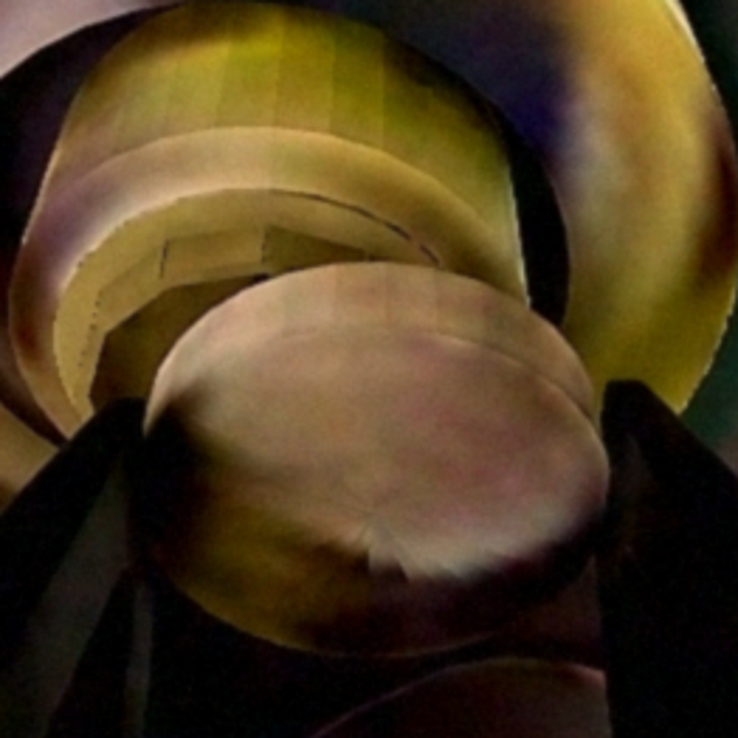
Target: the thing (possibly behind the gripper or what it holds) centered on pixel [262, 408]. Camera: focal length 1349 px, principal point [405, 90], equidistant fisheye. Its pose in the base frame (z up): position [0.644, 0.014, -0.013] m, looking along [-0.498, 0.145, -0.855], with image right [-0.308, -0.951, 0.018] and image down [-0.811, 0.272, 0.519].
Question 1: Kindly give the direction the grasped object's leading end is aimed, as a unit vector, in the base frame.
[-0.05, 0.02, -1.00]
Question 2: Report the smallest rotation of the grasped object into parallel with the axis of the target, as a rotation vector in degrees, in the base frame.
[-1, -3, 0]
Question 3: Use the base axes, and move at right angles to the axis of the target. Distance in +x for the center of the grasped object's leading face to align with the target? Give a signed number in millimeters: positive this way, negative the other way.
3.7
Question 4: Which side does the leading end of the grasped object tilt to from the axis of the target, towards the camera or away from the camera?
Away
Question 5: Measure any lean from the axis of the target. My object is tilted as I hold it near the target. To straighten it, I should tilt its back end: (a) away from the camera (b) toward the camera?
a
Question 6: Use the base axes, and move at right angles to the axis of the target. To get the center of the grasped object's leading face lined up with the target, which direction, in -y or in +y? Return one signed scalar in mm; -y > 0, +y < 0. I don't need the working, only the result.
-9.2
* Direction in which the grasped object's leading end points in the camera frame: [-0.02, -0.47, 0.88]
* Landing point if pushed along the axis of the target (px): [372, 414]
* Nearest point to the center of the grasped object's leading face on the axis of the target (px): [259, 440]
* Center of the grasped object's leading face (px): [372, 445]
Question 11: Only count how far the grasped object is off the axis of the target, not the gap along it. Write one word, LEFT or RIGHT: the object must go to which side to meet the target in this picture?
LEFT
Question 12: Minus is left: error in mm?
10.0 mm
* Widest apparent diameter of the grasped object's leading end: 452 px
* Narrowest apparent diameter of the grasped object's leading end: 328 px
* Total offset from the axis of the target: 10.0 mm
